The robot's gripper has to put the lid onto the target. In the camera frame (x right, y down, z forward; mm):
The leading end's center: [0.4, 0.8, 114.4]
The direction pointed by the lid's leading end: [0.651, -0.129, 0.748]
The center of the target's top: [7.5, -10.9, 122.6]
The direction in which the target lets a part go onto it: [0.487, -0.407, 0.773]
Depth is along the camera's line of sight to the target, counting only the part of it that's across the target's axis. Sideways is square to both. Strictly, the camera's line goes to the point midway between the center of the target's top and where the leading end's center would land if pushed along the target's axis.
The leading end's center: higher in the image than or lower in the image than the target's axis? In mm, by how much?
lower, 4.5 mm
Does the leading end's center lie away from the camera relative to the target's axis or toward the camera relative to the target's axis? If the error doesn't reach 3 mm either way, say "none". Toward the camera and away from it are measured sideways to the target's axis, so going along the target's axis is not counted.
away
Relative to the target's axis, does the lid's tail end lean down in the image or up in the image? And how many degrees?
up, 19°
